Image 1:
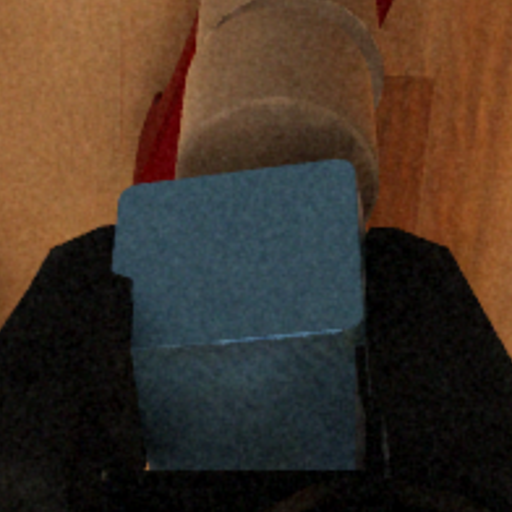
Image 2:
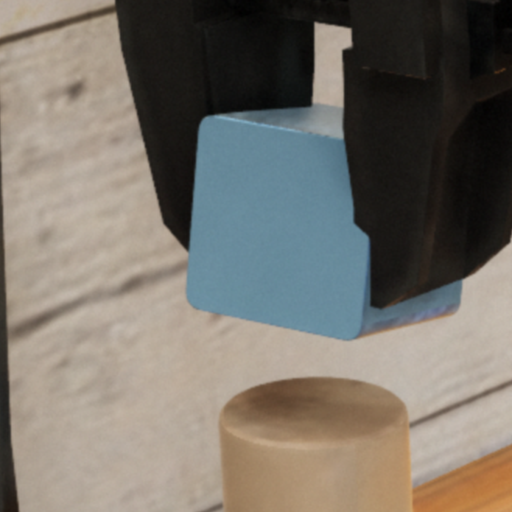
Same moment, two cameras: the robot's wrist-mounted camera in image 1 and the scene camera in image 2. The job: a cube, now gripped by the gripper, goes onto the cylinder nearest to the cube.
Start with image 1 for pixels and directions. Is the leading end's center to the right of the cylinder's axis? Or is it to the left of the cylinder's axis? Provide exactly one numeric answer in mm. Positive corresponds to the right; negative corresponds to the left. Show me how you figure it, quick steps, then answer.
Leading end at (254,250), cylinder at (276,188)
Gap along the axis ≈ 15.8 mm
Pushed straight on, it lands at (256,188)
Its miss has a component of 19.9 px to the left
Scale that way ≈ 7.17 px/mm
Offset = 19.9 / 7.17 = 2.8 mm
So: -2.8
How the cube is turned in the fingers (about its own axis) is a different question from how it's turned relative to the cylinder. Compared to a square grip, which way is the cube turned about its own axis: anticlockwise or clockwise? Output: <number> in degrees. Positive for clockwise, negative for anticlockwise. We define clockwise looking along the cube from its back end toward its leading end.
-8
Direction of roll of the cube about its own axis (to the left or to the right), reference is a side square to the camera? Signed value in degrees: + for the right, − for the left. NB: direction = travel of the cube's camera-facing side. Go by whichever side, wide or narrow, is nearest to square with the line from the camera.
-10
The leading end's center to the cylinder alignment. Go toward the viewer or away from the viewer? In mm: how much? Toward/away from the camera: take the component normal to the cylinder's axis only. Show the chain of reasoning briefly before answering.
Image 1: leading end at (254,250), cylinder at (276,188)
Image 2: leading end at (322,313), cylinder at (312,407)
Let g be the gap along the axis, d the offset away from image 1's camera, and s the offset to the right in image 1
s ≈ -2.8 mm
In image 1 it looks 8.2 mm out along the axis: 0.52 g + 0.85 d + 0.01 s = 8.2
In image 2 it looks 13.9 mm out along the axis: 0.93 g + 0.27 d + 0.26 s = 13.9
Solving: g = 15.7 mm, d = 0.1 mm
So: toward, 0.1 mm
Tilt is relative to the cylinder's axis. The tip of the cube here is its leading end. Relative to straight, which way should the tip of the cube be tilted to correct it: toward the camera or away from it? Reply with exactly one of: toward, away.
away
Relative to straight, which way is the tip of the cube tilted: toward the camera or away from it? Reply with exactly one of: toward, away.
toward
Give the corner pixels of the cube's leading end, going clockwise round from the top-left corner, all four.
(120,185), (352,156), (381,312), (167,335)
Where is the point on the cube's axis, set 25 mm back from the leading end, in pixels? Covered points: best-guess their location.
(253,396)
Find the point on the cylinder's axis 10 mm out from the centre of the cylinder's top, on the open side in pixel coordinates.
(276,227)
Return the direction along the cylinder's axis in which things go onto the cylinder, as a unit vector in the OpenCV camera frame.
[0.11, -0.53, 0.84]
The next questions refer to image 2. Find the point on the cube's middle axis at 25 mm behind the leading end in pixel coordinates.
(337,146)
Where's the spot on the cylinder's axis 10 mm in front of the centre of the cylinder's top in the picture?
(310,345)
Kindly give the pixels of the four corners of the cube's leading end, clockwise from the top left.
(185,307), (289,284), (458,318), (358,343)
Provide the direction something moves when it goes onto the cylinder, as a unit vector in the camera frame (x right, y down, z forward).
[0.06, 0.94, 0.34]
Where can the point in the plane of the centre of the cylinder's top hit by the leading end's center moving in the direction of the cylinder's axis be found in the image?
(326,411)
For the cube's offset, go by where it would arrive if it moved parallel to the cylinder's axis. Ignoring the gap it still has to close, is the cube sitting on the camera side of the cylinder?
Yes
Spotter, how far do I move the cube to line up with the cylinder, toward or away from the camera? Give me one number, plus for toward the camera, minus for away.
-1.9 mm
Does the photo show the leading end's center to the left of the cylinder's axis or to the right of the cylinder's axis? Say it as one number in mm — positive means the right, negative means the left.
2.0
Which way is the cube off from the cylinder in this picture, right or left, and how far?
Right, 2.0 mm
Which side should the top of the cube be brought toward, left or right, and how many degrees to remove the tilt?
Left, 7°
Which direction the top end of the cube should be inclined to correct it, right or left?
It should be inclined to the left.
